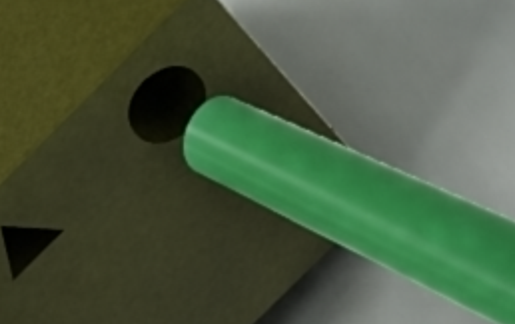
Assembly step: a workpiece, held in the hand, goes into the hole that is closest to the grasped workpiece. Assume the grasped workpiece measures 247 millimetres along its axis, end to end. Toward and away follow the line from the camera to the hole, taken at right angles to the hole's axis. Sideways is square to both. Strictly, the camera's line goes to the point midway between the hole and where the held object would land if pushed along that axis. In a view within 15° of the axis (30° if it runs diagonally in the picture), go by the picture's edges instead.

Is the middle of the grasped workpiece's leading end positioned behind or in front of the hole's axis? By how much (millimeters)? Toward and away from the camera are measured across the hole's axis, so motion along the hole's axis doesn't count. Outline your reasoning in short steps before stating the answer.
Leading end at [215, 134], hole at [167, 105]
Gap along the axis ≈ 9.2 mm
Pushed straight in, it lands at [170, 90]
Its miss has a component of 8.4 px toward the viewer
Scale that way ≈ 7.25 px/mm
Offset = 8.4 / 7.25 = 1.2 mm
Final answer: In front, 1.2 mm

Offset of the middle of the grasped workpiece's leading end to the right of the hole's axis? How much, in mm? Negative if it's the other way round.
+1.3

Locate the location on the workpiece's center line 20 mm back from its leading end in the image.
[366, 207]

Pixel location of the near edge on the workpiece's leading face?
[194, 113]

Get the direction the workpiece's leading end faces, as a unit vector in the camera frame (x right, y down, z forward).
[-0.60, -0.32, 0.73]

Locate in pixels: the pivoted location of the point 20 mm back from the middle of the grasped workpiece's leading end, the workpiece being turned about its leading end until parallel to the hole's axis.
[328, 249]
